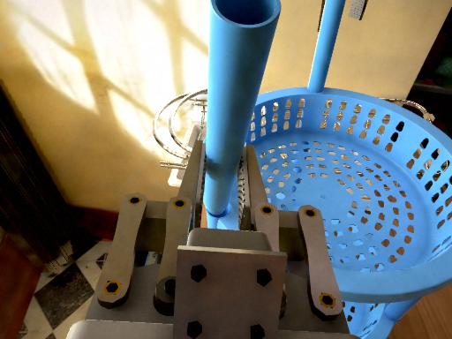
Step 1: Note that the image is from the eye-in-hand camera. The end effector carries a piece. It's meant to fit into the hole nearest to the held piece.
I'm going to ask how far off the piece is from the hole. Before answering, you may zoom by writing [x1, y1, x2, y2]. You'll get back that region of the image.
[160, 150, 260, 250]
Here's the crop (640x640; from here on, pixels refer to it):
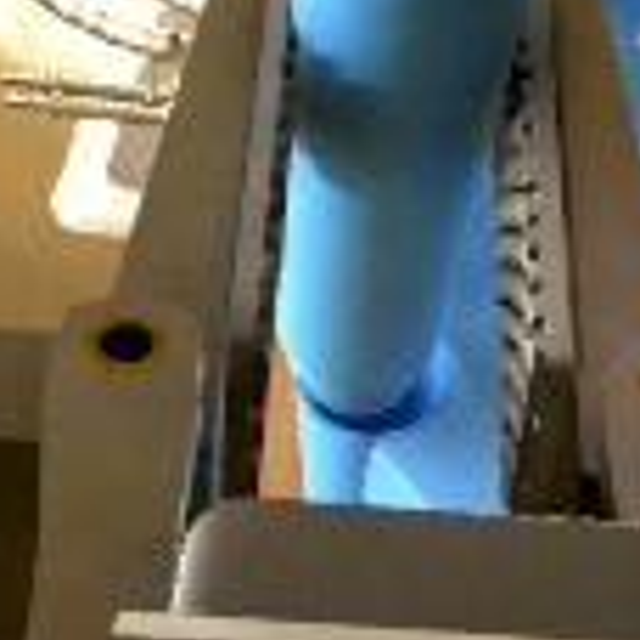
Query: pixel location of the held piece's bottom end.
(358, 358)
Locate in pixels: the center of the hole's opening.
(374, 377)
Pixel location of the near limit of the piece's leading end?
(358, 417)
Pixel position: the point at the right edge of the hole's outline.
(441, 375)
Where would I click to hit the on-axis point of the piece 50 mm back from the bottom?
(375, 239)
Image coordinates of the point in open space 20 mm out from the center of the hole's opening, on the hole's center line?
(372, 288)
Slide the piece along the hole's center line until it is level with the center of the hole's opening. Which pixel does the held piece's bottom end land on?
(359, 379)
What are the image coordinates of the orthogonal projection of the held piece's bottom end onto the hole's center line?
(373, 356)
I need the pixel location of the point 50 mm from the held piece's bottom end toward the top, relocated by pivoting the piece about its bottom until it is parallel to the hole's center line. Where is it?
(351, 112)
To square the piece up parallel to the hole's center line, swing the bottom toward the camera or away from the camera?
toward
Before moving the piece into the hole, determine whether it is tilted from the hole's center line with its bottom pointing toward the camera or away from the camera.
away
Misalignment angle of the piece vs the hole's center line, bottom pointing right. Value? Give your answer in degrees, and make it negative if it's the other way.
-3
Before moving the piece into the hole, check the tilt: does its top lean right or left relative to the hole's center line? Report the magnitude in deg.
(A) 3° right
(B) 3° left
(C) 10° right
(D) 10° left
A
